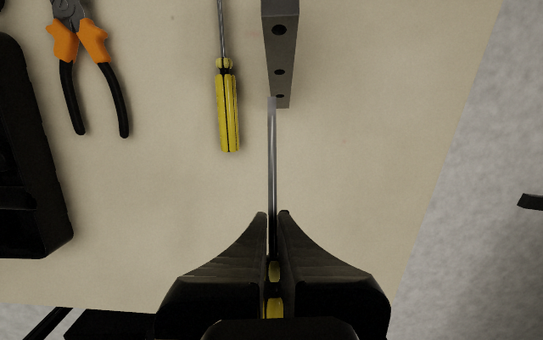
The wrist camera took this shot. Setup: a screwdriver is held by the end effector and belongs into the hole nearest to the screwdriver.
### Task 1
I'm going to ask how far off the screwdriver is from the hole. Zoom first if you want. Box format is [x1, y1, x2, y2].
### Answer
[200, 30, 330, 160]
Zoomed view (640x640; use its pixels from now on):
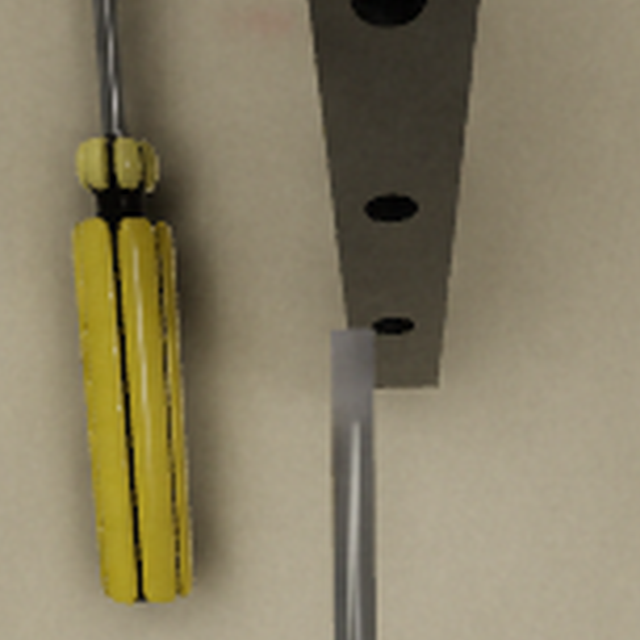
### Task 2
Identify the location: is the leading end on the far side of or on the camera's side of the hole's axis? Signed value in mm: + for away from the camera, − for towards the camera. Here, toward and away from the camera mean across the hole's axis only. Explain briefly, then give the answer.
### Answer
Leading end at (352, 330), hole at (391, 208)
Gap along the axis ≈ 17.3 mm
Pushed straight in, it lands at (350, 186)
Its miss has a component of 23.4 px towards the camera
Scale that way ≈ 4.4 px/mm
Offset = 23.4 / 4.4 = 5.3 mm
=> -5.3
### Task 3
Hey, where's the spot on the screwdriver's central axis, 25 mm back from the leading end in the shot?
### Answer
(354, 543)
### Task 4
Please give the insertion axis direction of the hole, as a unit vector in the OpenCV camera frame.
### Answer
[-0.01, -1.00, 0.06]
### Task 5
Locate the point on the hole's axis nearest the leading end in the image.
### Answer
(393, 347)
